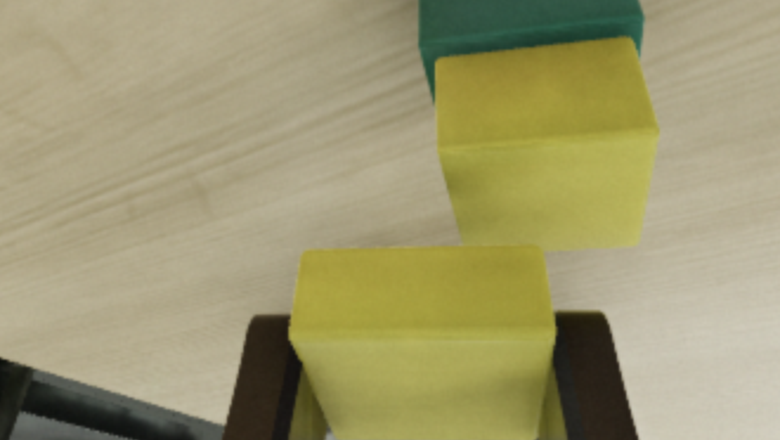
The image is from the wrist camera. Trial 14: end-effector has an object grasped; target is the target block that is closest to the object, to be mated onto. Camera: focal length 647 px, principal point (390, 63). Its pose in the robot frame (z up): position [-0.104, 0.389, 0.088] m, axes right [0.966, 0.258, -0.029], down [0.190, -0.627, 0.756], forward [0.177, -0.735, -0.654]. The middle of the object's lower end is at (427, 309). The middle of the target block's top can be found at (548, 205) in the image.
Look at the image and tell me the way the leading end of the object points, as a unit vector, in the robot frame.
[0.03, -0.10, -0.99]
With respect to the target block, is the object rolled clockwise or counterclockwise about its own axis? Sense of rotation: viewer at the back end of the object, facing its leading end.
Clockwise
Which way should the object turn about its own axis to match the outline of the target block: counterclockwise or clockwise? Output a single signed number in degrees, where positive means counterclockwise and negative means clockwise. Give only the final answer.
6
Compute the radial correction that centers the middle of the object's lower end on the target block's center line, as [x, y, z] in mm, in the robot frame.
[16.4, 6.2, 0.0]
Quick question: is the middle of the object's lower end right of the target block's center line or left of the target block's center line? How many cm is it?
1.8 cm left
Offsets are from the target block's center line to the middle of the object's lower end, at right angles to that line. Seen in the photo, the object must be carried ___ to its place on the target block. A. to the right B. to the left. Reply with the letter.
A
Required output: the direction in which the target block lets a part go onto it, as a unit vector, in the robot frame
[0.00, 0.00, -1.00]
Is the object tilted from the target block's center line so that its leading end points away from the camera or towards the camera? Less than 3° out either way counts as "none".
Away
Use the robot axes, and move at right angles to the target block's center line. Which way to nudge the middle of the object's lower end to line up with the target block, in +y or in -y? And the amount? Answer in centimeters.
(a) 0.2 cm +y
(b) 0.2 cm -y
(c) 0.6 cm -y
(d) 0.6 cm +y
d
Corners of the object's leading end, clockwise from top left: (299, 245), (543, 239), (529, 360), (340, 361)
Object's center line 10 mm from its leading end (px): (428, 389)
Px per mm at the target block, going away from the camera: 3.4
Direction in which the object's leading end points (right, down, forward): [0.03, -0.68, 0.73]
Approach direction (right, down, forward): [0.03, -0.76, 0.65]
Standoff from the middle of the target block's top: 1.5 cm
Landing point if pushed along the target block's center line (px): (426, 208)
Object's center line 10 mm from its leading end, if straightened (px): (428, 392)
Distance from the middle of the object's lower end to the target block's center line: 1.8 cm
